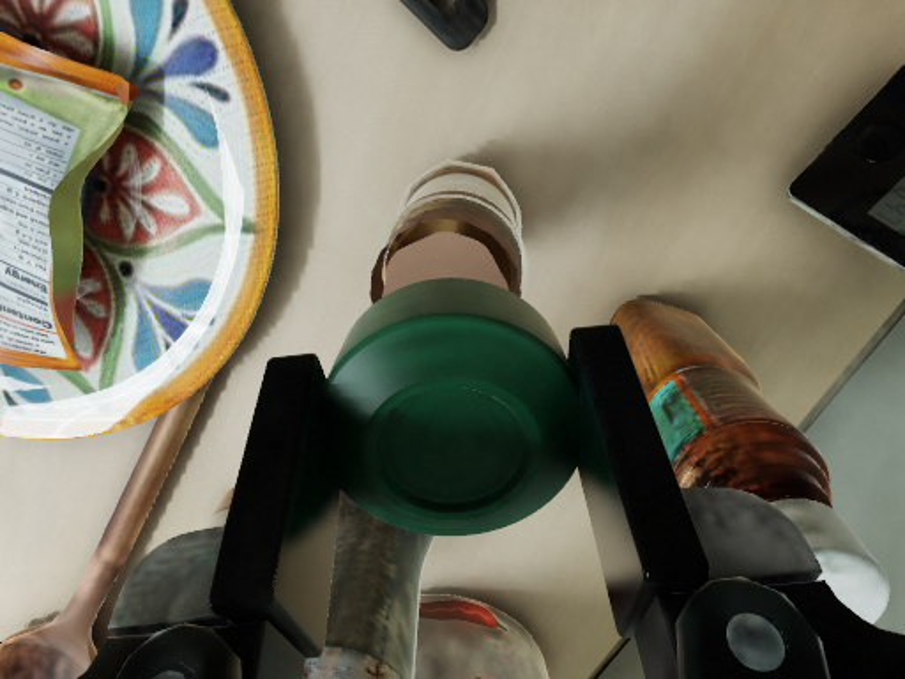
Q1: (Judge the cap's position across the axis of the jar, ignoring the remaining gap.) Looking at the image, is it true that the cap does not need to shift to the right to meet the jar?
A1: Yes
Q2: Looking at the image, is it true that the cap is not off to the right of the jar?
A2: No
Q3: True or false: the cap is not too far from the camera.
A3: False
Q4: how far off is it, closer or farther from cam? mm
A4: farther, 4 mm
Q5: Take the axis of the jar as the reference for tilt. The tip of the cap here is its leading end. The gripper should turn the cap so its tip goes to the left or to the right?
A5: So the tip goes to the right.
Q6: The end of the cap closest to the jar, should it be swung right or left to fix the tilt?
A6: It should be swung right.
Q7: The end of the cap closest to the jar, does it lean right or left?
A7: It leans left.
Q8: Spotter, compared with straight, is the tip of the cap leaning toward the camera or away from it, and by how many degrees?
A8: Toward the camera, 4.5°
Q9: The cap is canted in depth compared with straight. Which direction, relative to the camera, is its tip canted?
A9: Toward the camera
